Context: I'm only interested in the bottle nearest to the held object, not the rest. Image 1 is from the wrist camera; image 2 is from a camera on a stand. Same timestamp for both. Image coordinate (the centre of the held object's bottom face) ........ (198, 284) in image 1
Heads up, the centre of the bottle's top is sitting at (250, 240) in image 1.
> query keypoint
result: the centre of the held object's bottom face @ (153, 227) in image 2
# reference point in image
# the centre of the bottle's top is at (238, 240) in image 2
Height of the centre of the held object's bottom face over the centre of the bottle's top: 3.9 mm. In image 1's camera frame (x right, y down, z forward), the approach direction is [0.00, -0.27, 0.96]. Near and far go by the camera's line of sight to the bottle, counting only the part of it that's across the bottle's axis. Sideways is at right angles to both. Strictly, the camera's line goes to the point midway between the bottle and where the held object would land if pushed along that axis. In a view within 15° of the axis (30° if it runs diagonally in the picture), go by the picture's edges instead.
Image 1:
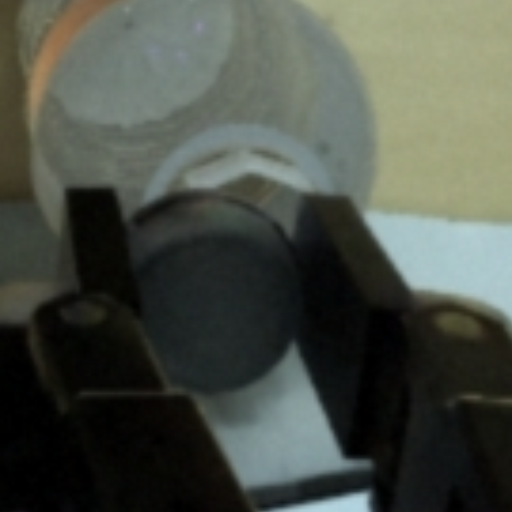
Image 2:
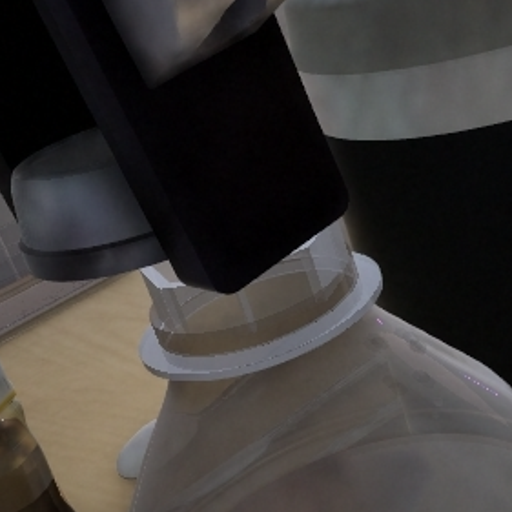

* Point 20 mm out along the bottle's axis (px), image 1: (281, 291)
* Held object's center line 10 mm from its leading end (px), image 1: (210, 310)
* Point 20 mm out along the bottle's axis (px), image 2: (181, 84)
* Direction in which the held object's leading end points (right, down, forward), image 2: [0.22, 0.89, 0.39]
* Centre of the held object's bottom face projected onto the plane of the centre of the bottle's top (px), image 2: (164, 255)
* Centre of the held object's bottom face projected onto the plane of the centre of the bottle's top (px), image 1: (194, 274)

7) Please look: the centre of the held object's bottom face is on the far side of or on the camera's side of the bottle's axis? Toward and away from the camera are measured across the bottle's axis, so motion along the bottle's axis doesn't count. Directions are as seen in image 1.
Far side

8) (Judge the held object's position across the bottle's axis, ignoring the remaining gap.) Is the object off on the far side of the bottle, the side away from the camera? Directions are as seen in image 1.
Yes

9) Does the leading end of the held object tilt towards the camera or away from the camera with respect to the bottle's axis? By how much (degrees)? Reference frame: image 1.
1 deg away

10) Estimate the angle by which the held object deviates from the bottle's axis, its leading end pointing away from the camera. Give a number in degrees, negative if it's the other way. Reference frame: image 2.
0
